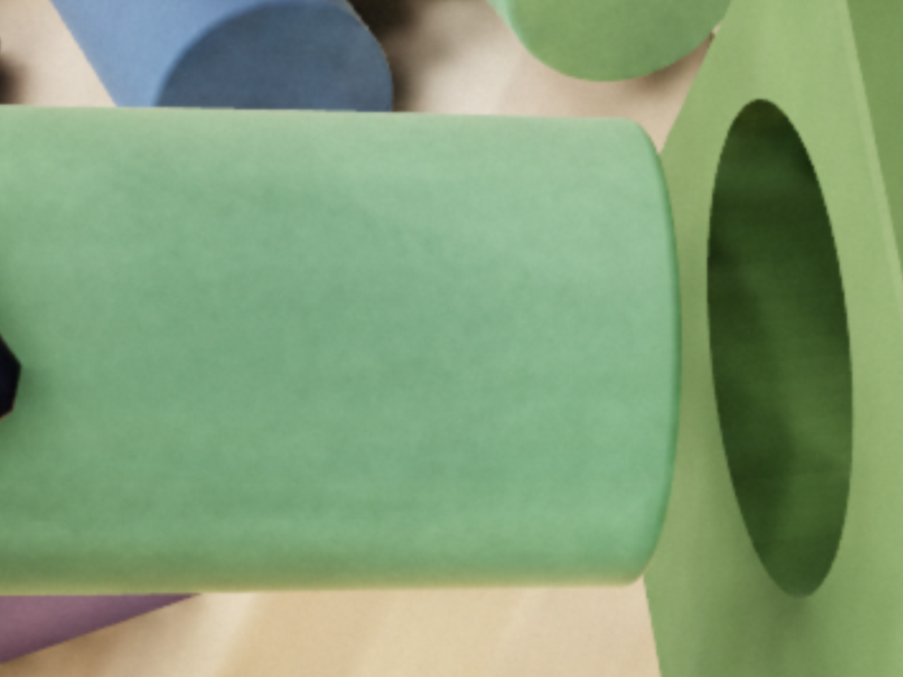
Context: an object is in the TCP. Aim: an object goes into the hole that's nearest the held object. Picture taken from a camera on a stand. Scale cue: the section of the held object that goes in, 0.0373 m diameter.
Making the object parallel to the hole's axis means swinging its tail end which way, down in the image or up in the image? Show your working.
Leading end at (633, 353)
30 mm back along its center line: (255, 349)
If it were straight, that would be at (258, 386)
The difference has a component of 37.4 px up in the image
At about 12.98 px/mm, that's 37.4 / 12.98 = 2.9 mm
Its tail end leans asin(2.9 / 30) = 6° that way, so its leading end points down in the image
Final answer: down
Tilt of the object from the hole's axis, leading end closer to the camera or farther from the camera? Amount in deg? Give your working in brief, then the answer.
Leading end at (633, 353)
30 mm back along its center line: (255, 349)
If it were straight, that would be at (258, 386)
The difference has a component of 1.3 px farther from the camera
At about 1.7 px/mm, that's 1.3 / 1.7 = 0.8 mm
Its tail end leans asin(0.8 / 30) = 2° that way, so its leading end points closer to the camera
Final answer: closer, 2°
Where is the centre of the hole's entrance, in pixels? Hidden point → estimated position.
(775, 350)
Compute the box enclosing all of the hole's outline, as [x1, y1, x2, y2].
[707, 101, 853, 598]
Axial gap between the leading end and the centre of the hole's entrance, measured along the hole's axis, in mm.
11.7 mm
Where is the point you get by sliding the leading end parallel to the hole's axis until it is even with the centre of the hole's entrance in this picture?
(774, 341)
